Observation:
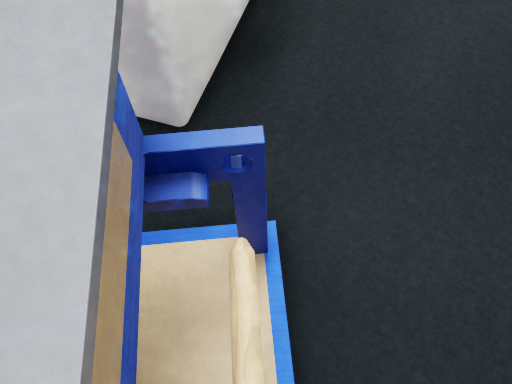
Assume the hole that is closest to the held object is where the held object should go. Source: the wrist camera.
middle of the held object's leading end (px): (241, 240)
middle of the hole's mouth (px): (236, 163)
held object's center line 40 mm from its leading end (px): (247, 360)
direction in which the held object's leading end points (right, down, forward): [-0.06, -0.71, 0.70]
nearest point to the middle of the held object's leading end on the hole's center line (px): (242, 247)
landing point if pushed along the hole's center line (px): (234, 154)
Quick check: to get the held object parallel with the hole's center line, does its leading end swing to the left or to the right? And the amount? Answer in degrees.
left, 1 deg
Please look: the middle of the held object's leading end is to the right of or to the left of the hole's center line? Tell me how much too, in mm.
left, 0.3 mm
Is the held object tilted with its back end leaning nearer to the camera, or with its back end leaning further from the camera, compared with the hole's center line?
nearer
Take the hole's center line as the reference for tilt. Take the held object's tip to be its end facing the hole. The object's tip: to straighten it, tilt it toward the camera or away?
Toward, by 15°.
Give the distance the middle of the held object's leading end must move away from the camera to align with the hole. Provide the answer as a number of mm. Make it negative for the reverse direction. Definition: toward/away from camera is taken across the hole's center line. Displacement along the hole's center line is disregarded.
6.2
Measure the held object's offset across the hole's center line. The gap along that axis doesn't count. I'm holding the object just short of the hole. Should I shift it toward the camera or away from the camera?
I should shift it away from the camera.
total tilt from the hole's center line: 15 deg
